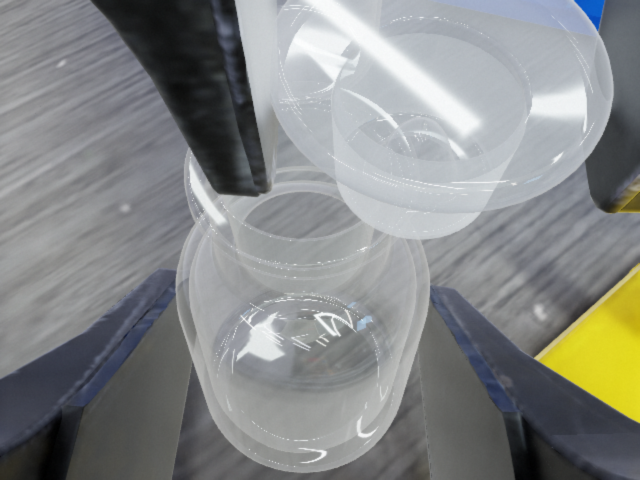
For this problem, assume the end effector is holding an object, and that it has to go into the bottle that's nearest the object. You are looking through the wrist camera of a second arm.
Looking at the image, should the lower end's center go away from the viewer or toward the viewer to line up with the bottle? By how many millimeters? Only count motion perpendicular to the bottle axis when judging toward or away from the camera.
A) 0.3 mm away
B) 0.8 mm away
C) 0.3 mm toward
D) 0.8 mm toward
B
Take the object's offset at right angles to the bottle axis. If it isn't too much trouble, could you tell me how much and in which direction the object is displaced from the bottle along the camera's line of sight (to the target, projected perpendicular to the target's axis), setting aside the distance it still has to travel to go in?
0.8 mm toward the camera
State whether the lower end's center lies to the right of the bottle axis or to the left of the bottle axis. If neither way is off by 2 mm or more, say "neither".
right
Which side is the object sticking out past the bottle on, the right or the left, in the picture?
right
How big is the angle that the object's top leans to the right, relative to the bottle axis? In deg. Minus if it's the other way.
1
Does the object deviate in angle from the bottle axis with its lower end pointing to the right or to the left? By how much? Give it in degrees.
left, 1°
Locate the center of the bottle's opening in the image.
x=301, y=165
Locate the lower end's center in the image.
x=413, y=172
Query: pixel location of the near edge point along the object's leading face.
x=410, y=239
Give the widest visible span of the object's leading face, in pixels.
159 px
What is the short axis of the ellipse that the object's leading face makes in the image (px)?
127 px
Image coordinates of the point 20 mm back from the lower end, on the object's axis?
x=436, y=67
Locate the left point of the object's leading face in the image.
x=334, y=164
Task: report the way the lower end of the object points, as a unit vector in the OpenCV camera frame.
[-0.02, 0.51, 0.86]
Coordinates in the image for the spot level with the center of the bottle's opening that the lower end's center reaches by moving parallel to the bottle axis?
x=411, y=180
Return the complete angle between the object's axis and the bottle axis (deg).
1°
